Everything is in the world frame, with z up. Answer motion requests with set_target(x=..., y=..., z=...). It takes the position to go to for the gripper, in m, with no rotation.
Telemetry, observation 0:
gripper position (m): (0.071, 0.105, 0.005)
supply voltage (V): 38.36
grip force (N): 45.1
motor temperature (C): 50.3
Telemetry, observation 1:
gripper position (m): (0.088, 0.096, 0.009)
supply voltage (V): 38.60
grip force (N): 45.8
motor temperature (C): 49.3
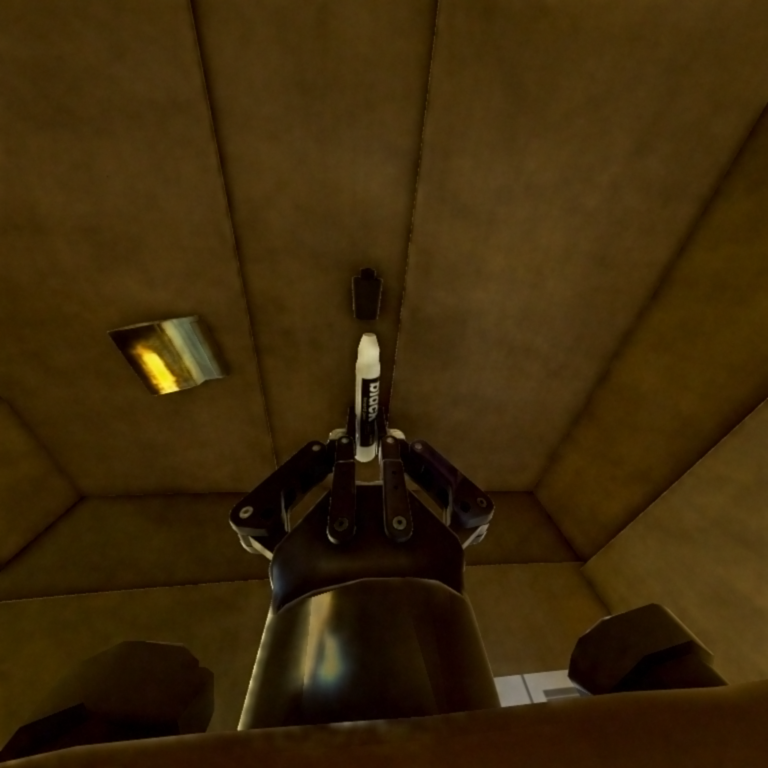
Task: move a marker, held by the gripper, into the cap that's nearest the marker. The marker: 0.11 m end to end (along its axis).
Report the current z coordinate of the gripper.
0.009

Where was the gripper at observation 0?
(0.071, 0.105, 0.005)

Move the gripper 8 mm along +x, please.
set_target(x=0.096, y=0.096, z=0.009)
